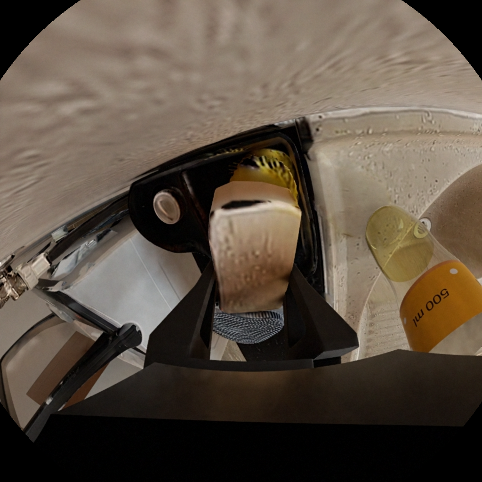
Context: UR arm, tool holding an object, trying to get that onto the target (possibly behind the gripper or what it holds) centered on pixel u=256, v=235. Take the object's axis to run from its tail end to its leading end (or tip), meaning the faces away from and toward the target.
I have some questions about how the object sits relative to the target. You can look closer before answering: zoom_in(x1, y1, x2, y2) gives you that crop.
zoom_in(140, 110, 380, 350)
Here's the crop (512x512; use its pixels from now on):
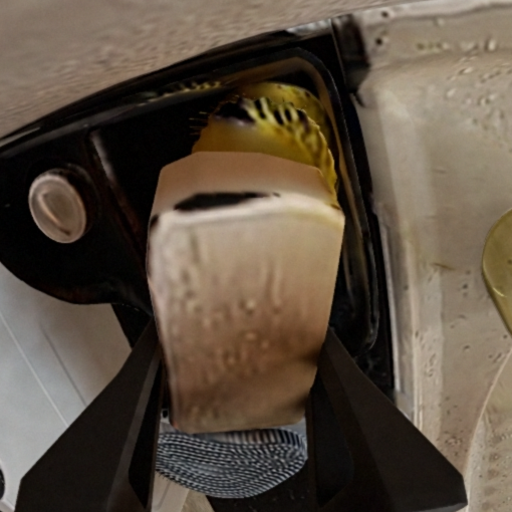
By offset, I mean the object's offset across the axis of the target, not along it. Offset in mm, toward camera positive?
5.1 mm
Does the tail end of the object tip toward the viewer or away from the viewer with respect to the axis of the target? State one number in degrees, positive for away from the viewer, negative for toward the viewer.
4.4
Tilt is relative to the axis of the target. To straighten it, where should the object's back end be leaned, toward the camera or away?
It should be leaned toward the camera.
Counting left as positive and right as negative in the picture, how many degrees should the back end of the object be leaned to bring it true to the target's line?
15.7°
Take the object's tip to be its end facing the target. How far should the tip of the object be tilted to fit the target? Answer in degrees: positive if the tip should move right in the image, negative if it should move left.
+15.7°
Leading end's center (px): [236, 280]
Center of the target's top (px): [248, 266]
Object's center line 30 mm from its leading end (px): [238, 350]
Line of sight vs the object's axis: 38.6°
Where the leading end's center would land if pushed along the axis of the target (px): [248, 253]
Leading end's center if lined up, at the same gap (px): [236, 295]
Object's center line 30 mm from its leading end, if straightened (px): [211, 335]
